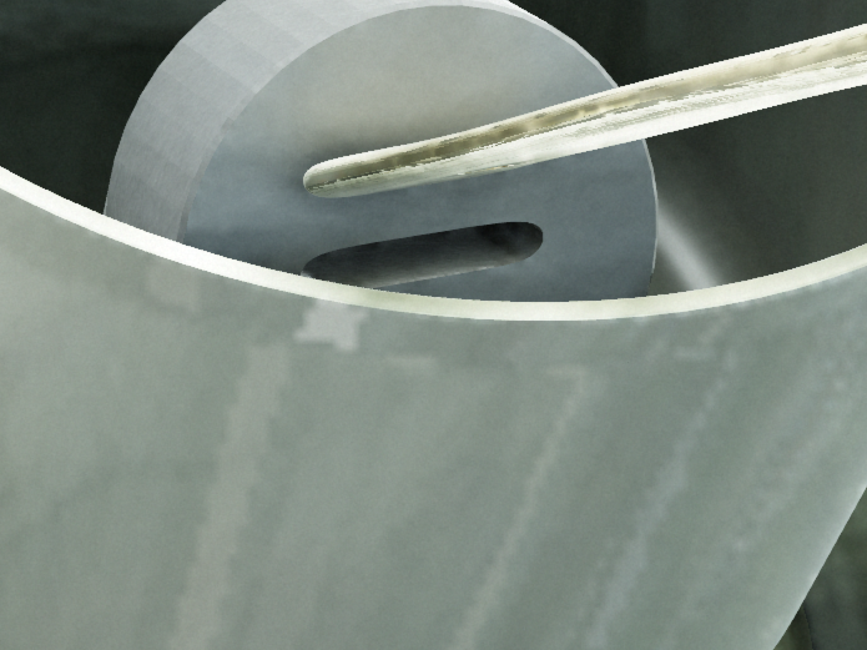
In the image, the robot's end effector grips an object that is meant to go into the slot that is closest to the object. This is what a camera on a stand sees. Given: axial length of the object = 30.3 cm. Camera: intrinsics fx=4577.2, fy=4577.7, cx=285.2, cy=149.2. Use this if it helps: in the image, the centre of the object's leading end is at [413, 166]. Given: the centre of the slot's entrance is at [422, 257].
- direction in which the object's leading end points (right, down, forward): [-0.35, 0.12, 0.93]
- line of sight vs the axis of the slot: 29 degrees
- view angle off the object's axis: 23 degrees
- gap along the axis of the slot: 3.4 mm
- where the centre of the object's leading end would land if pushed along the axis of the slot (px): [401, 158]
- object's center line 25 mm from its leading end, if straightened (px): [507, 230]
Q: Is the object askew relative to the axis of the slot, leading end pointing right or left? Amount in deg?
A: 0 degrees
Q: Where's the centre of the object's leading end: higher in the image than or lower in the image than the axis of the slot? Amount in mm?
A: 11.8 mm higher
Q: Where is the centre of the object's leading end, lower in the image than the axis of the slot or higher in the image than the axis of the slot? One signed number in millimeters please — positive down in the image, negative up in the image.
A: -11.8
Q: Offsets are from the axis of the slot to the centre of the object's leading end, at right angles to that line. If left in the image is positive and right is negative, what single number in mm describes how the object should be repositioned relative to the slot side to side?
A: -2.6 mm
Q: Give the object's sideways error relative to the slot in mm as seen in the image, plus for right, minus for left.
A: -2.6 mm
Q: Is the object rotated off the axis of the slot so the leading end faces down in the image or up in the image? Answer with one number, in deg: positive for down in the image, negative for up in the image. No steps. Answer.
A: +22
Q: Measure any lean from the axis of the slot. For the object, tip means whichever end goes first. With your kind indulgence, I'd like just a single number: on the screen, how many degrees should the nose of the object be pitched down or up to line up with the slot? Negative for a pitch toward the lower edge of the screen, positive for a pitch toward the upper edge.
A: +22°
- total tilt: 22 degrees
